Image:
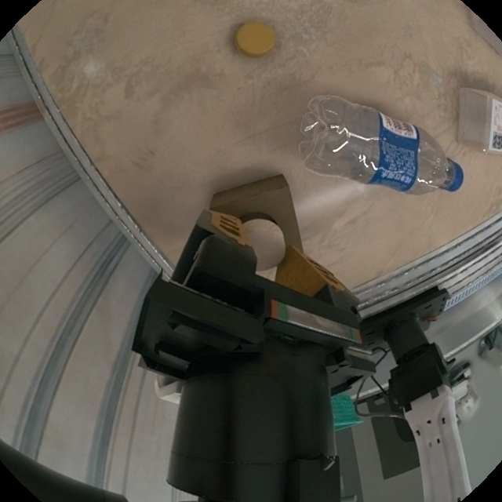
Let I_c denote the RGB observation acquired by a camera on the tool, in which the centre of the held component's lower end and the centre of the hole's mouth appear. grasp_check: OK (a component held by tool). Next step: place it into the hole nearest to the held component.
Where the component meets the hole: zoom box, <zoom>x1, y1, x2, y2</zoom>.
<zoom>210, 180, 310, 280</zoom>
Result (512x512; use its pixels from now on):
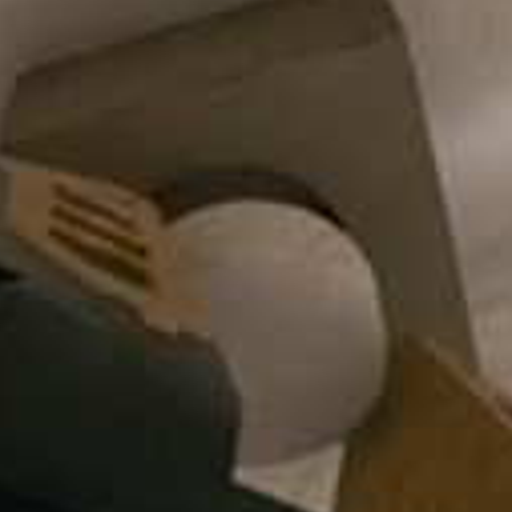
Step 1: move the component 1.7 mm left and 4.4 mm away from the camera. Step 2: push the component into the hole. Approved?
Yes. It's already straight, so go ahead.
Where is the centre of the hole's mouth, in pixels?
[233, 268]
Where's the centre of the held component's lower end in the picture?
[248, 313]
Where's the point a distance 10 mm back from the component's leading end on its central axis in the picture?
[251, 355]
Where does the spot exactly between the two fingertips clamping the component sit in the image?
[264, 298]
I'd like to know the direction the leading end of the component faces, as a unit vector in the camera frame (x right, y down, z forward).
[-0.01, -0.59, 0.81]
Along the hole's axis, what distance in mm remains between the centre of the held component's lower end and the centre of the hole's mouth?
19.6 mm
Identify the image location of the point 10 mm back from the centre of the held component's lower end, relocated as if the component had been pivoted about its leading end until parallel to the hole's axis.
[253, 355]
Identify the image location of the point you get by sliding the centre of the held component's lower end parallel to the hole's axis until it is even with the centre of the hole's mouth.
[241, 243]
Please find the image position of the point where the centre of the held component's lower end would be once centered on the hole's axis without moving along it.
[239, 340]
